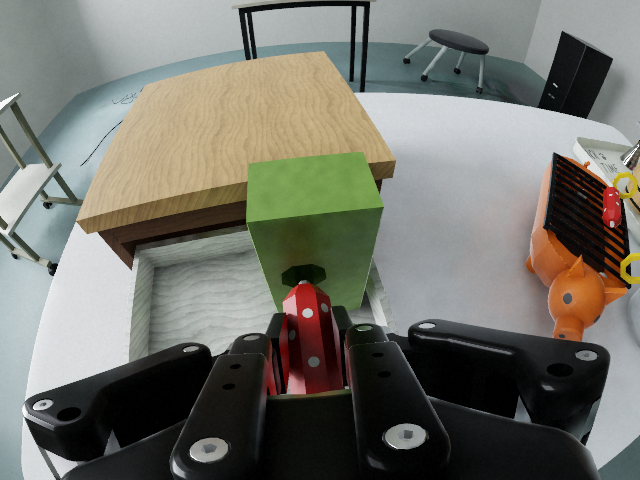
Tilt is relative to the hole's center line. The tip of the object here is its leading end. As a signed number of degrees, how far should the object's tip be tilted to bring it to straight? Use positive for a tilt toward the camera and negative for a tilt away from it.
+3°

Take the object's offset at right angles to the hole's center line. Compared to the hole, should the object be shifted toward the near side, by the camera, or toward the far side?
Toward the near side, 3.3 mm.

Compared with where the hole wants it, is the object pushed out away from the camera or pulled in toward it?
Pushed out

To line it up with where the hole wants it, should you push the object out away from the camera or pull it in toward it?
Pull in
